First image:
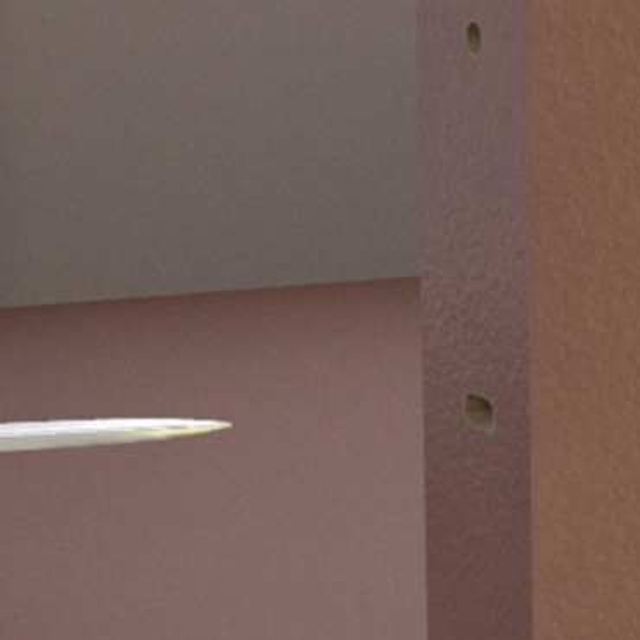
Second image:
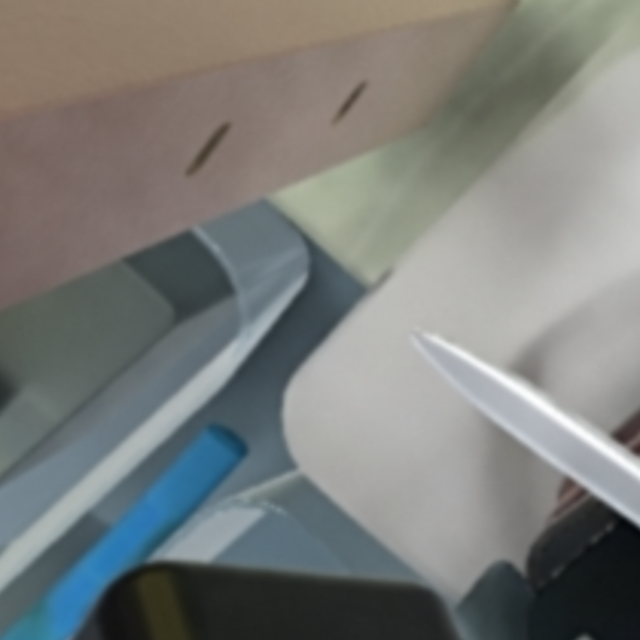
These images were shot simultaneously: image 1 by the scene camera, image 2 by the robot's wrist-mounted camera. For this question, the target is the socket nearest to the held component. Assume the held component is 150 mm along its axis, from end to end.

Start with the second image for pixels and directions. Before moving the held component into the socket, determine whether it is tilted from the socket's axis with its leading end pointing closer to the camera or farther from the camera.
farther
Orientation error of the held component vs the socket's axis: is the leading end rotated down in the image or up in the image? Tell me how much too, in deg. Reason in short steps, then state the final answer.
Leading end at [412, 331]
20 mm back along its center line: [576, 447]
If it were straight, that would be at [575, 448]
The difference has a component of 1.5 px up in the image
At about 10.19 px/mm, that's 1.5 / 10.19 = 0.1 mm
Its tail end leans asin(0.1 / 20) = 0° that way
=> 0°
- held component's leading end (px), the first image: [230, 425]
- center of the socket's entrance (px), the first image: [479, 412]
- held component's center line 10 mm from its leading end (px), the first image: [139, 430]
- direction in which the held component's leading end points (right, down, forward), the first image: [0.93, -0.06, 0.36]
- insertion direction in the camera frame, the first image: [0.94, -0.12, 0.32]
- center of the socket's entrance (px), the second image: [207, 149]
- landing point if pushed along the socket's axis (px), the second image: [188, 171]
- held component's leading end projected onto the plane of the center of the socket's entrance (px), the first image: [468, 397]
